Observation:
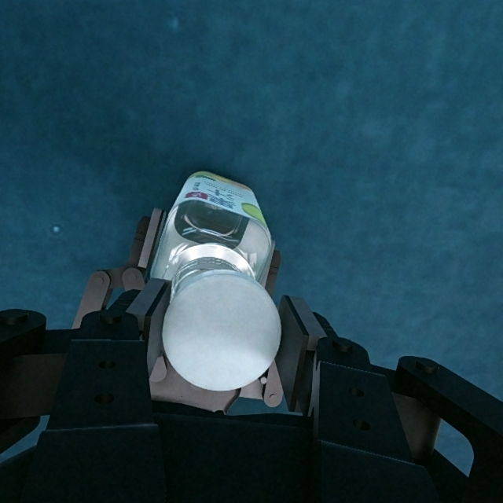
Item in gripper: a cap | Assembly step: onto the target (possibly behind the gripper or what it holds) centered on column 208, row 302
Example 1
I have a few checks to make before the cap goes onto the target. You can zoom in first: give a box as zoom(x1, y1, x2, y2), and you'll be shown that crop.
zoom(120, 210, 330, 420)
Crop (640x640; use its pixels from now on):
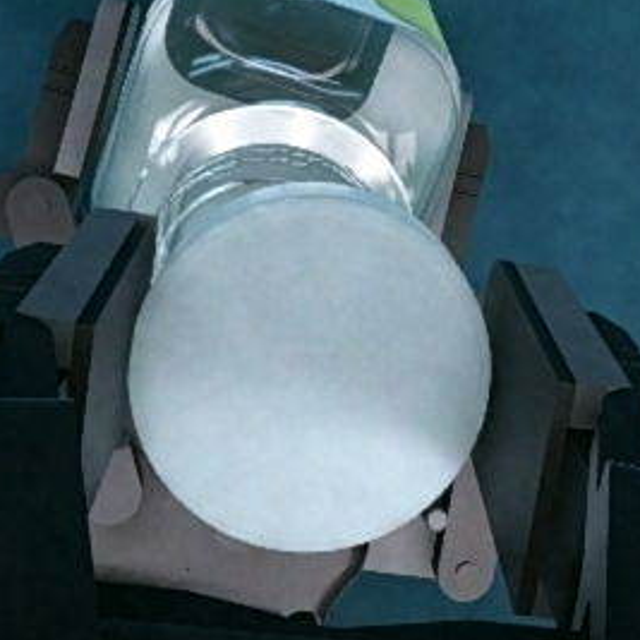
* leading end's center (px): (310, 350)
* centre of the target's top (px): (267, 283)
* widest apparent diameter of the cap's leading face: 342 px
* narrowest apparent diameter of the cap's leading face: 332 px
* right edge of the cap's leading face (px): (478, 355)
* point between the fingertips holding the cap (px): (314, 337)
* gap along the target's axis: 31.8 mm
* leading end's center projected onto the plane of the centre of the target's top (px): (311, 236)
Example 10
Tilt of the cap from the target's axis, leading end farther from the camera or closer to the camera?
farther
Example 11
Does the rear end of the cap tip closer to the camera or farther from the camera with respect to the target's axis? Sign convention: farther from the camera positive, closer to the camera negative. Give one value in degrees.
-16.1
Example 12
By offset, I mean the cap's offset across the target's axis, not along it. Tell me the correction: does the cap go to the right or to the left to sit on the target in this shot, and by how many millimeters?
To the left, 5.8 millimeters
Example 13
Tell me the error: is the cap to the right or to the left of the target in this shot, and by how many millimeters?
To the right, 5.8 millimeters
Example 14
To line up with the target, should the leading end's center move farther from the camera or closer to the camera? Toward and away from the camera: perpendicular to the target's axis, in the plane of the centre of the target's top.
farther
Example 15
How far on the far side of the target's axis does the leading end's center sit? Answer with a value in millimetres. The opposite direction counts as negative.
-7.5
